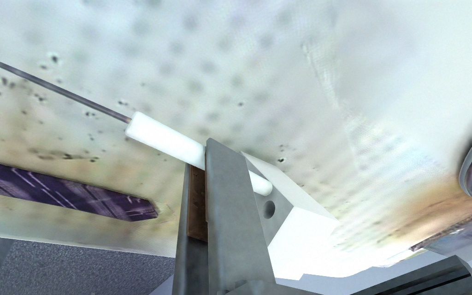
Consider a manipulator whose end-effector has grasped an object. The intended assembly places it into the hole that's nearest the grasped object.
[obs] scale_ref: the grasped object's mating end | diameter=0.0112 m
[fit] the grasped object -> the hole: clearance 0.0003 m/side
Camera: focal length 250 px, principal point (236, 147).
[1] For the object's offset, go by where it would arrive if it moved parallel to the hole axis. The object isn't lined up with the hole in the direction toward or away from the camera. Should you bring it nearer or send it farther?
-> Nearer
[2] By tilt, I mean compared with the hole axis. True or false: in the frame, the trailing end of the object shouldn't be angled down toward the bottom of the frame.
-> False
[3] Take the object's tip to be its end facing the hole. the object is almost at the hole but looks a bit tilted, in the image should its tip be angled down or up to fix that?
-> its tip should be angled up.
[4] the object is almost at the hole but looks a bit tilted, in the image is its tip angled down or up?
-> its tip is angled down.
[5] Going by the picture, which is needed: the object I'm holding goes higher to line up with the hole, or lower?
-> lower
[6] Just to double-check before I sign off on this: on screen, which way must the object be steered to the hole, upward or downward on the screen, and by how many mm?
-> Downward, 12.4 mm
